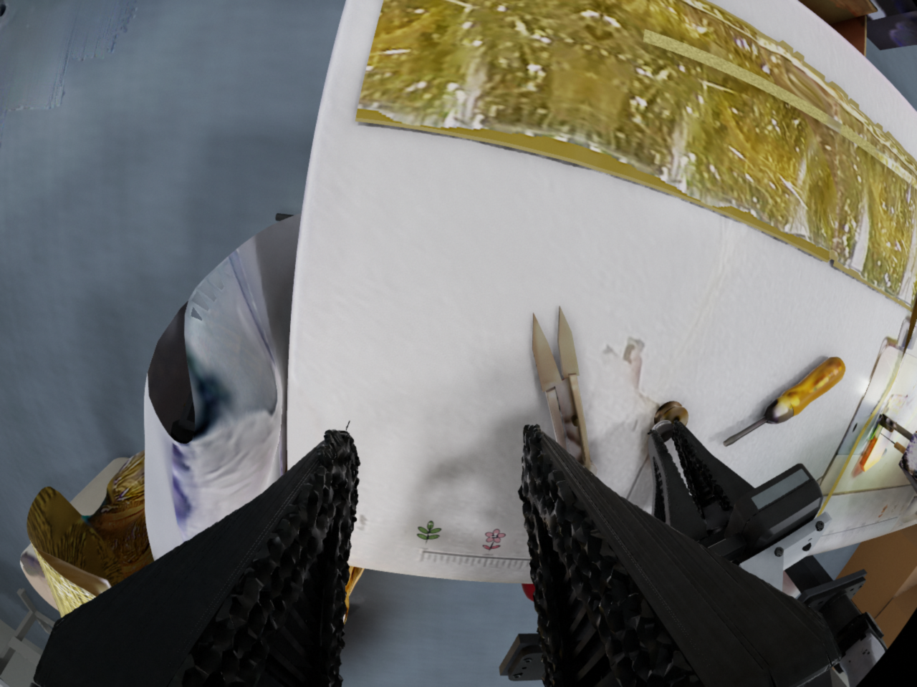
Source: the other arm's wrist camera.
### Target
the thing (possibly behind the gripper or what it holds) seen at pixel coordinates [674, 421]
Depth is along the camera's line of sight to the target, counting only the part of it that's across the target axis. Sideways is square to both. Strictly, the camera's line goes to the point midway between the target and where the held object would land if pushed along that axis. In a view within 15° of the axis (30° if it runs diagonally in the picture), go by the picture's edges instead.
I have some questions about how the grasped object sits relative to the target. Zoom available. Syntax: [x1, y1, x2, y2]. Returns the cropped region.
[610, 380, 710, 480]
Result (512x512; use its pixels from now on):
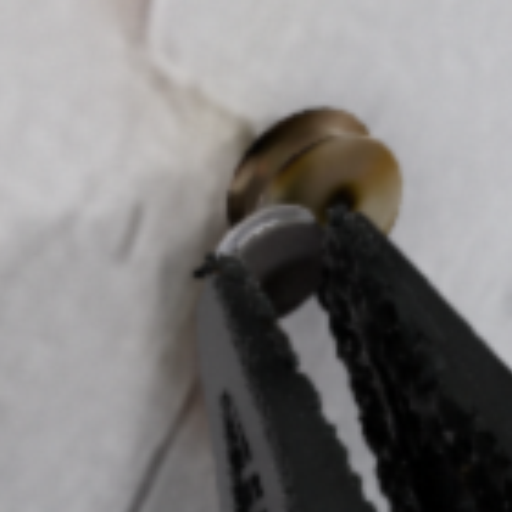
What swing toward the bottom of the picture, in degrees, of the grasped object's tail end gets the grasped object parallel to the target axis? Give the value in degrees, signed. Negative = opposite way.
-3
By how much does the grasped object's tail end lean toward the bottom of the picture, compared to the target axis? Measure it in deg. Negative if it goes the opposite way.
3
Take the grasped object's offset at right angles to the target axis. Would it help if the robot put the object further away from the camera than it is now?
Yes
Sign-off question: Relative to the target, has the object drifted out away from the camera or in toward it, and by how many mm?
In toward the camera, 6 mm
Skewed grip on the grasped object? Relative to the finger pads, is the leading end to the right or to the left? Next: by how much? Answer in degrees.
Unclear from this view: probably between 24° left and 5° right. I'd look again from closer, or from another side.
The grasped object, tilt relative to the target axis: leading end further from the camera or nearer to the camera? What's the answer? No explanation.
nearer
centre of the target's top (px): (329, 214)
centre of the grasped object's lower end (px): (263, 256)
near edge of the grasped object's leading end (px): (234, 225)
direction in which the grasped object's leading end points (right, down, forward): [-0.08, -0.44, 0.89]
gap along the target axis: 0.003 m
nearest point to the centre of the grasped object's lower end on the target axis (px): (339, 225)
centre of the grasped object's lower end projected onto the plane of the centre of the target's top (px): (253, 245)
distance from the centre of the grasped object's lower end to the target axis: 0.012 m
